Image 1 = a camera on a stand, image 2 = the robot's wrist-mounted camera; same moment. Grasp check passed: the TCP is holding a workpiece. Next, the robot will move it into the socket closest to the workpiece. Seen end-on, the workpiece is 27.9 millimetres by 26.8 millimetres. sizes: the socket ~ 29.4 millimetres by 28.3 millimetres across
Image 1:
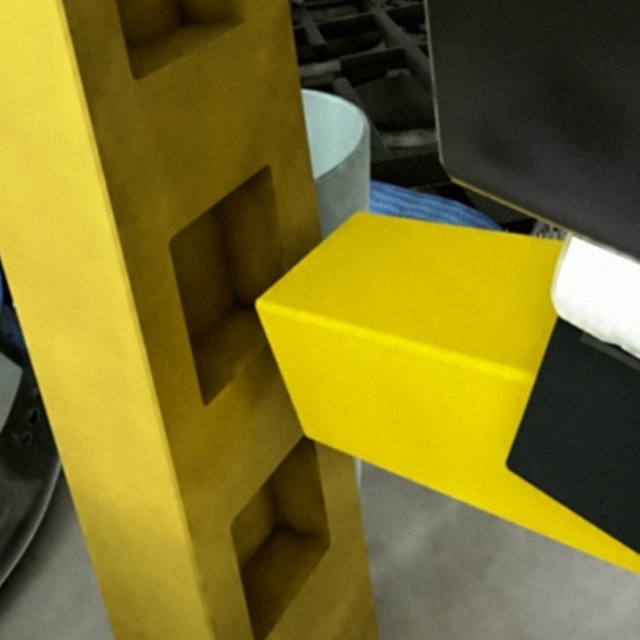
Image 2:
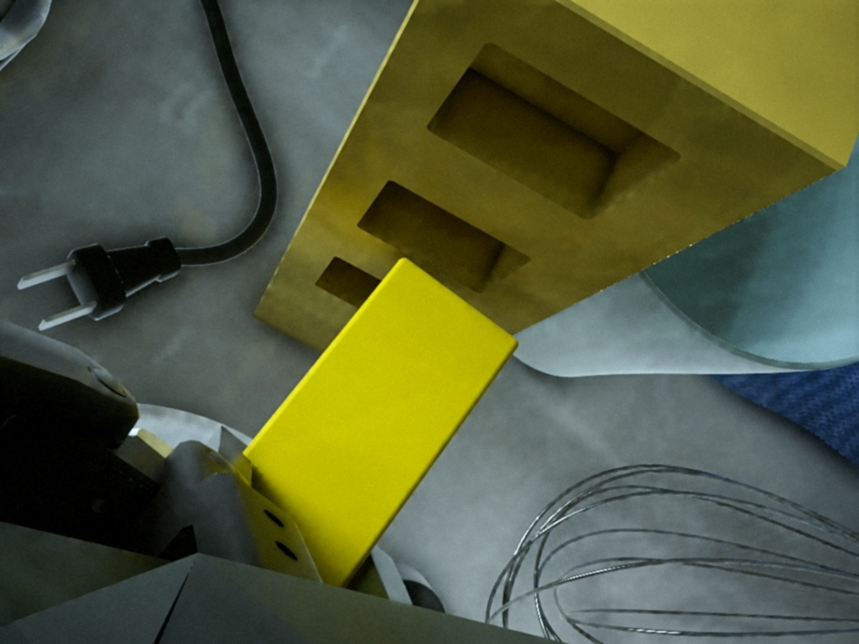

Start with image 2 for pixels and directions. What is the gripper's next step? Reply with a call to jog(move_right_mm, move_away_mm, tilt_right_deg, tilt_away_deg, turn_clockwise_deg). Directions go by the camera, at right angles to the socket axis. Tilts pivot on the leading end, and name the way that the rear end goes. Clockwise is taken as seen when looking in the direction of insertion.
jog(-8.1, -12.8, 11, 6, 8)
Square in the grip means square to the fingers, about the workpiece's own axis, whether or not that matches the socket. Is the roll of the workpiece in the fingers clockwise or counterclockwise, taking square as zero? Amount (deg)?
counterclockwise, 14.0°
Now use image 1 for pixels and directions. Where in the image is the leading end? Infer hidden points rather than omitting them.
(330,322)
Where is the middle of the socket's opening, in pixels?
(237,282)
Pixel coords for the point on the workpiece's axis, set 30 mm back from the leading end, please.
(499,369)
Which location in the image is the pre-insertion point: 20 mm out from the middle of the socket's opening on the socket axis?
(354,303)
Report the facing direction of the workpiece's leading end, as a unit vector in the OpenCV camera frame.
[-0.59, -0.11, 0.80]
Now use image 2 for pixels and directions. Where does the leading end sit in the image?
(447,322)
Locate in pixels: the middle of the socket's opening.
(438,241)
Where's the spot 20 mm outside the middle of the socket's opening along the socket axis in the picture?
(392,335)
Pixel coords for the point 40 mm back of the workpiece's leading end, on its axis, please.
(322,486)
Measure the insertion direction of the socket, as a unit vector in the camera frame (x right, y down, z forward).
[0.42, -0.86, 0.28]
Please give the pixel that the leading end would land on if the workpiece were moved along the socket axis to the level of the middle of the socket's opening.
(467,280)
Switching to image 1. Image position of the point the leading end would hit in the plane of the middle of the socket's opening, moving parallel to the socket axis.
(279,312)
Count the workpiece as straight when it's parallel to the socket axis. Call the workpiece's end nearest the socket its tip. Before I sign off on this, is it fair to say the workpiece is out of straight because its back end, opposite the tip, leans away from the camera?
No
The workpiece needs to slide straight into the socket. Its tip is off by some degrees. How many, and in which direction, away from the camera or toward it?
12.3 degrees, away from the camera.
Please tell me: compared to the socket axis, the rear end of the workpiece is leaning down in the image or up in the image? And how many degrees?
down, 3.2°
